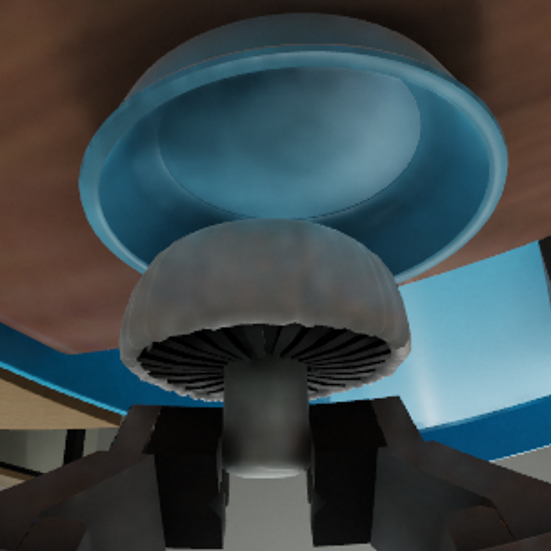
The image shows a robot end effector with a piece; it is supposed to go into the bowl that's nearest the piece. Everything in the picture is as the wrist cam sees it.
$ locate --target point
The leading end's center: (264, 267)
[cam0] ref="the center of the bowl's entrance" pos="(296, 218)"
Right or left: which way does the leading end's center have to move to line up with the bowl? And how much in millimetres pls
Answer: 5.9 mm right
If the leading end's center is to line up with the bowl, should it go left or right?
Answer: right
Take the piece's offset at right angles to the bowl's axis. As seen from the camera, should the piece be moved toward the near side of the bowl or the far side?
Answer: near
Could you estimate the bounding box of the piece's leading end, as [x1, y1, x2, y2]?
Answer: [160, 211, 367, 308]
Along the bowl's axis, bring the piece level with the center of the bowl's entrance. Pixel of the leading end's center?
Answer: (263, 240)
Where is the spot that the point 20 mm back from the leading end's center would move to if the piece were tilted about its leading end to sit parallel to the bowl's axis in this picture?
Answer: (265, 377)
